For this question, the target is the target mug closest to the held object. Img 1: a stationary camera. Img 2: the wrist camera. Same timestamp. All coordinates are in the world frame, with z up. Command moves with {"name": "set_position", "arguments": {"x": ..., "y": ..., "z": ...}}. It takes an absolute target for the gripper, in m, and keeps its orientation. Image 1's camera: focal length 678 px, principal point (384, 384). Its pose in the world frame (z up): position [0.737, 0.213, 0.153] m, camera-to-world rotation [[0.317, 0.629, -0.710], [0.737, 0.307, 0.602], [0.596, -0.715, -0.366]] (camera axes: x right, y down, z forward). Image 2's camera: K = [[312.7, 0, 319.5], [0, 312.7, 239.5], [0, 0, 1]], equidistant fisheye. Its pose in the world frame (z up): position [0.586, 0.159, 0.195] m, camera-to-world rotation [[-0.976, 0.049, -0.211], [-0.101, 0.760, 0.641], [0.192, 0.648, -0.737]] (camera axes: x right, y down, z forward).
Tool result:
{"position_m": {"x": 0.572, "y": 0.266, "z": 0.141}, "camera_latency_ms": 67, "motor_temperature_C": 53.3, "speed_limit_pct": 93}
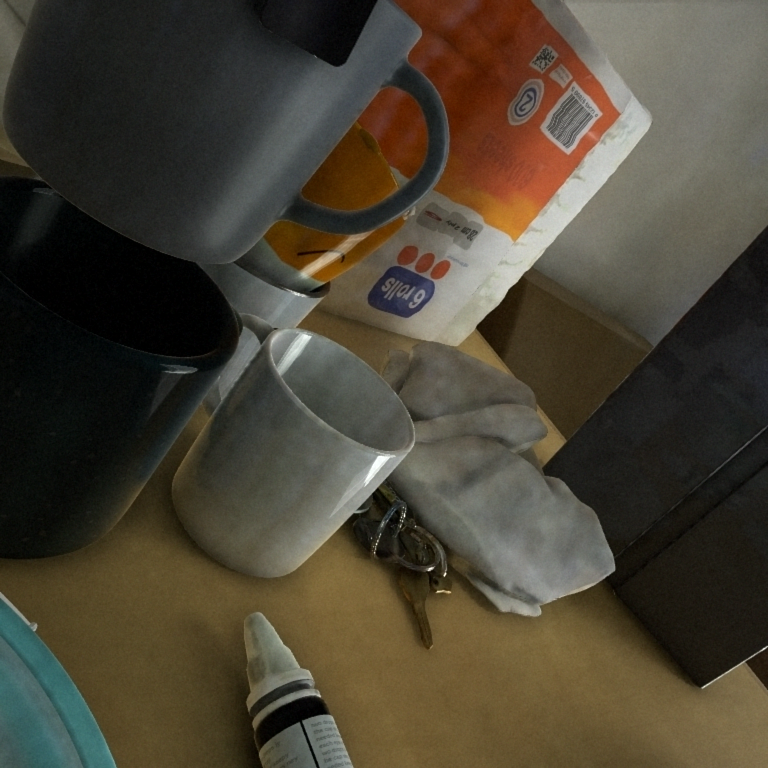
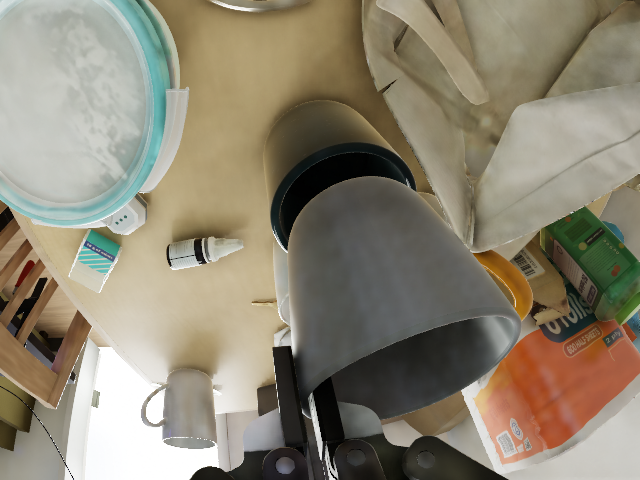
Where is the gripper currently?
{"x": 0.572, "y": 0.266, "z": 0.141}
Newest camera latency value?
67 ms
